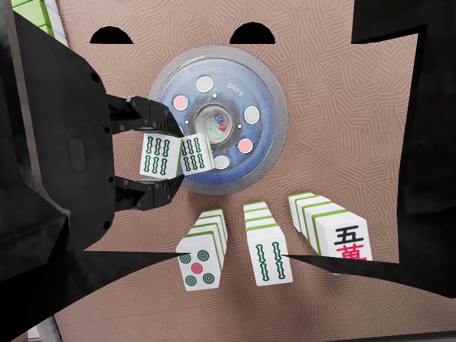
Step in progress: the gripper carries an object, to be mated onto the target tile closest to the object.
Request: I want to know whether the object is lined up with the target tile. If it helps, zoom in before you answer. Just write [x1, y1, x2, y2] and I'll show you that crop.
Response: [110, 90, 250, 230]
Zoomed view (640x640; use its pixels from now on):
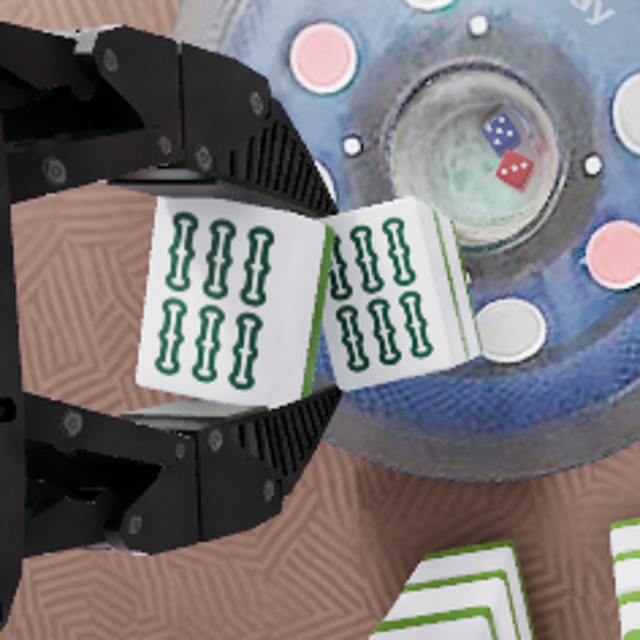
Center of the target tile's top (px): [375, 295]
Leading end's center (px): [264, 302]
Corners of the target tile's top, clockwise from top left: [295, 222], [415, 193], [455, 368], [336, 393]
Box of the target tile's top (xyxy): [295, 193, 455, 393]
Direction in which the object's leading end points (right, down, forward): [0.06, -0.10, 0.99]
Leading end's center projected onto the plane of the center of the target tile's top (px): [269, 302]
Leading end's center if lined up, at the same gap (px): [371, 295]
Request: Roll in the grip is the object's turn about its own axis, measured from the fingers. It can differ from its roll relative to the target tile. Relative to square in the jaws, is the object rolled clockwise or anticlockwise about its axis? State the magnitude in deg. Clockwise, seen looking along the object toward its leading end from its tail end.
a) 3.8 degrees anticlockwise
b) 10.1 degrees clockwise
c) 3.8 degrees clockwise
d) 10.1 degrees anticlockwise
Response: b
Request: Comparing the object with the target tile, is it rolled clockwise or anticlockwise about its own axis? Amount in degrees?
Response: 23.1 degrees clockwise
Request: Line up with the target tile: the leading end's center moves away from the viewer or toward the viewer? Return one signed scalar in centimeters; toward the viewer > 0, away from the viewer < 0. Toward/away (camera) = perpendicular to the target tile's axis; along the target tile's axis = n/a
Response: 3.14
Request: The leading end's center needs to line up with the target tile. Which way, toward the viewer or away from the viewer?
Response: Toward
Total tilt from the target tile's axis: 1.3 degrees
